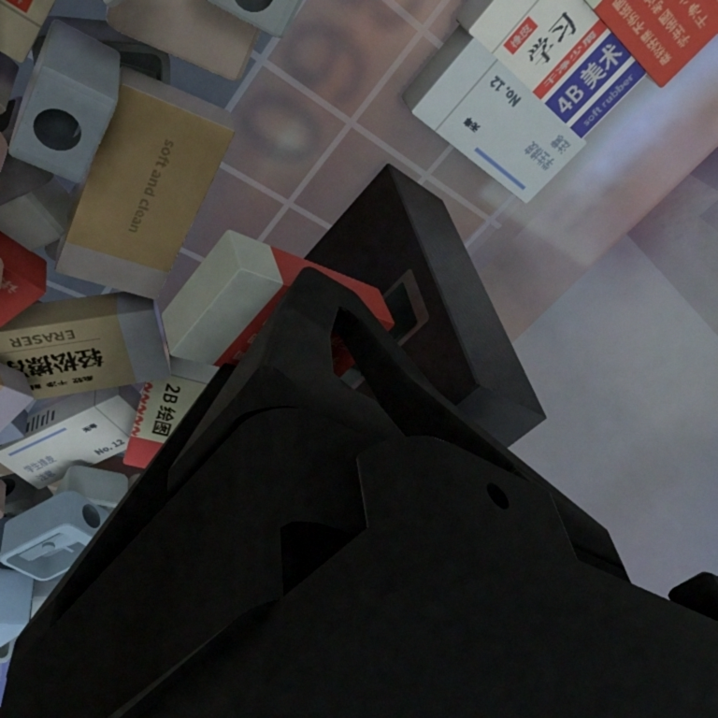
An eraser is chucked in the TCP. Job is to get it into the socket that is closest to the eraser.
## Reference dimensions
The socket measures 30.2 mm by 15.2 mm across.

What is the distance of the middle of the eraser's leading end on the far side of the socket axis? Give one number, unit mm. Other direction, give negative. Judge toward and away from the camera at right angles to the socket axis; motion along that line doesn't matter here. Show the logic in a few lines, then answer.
Leading end at (352, 341), socket at (369, 341)
Gap along the axis ≈ 3.6 mm
Pushed straight in, it lands at (362, 346)
Its miss has a component of 3.4 px away from the camera
Scale that way ≈ 2.29 px/mm
Offset = 3.4 / 2.29 = 1.5 mm
Answer: +1.5
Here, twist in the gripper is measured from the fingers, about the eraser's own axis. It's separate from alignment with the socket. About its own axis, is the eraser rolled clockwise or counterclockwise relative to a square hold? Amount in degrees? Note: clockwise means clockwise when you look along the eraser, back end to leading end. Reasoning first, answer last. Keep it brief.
Across its leading end, its midline runs from (318, 374) to (387, 305)
Square in the fingers, that would run from (319, 375) to (387, 304)
So it's rolled about 2° clockwise
Answer: 2° clockwise
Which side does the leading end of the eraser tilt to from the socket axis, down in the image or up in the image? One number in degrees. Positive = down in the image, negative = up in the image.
-6
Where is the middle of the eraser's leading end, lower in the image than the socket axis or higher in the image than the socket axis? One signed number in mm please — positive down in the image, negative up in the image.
+1.9
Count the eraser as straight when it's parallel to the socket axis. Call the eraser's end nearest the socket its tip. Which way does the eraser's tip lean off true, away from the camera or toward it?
Away
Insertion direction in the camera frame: [0.75, 0.34, 0.57]
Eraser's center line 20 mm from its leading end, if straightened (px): (286, 310)
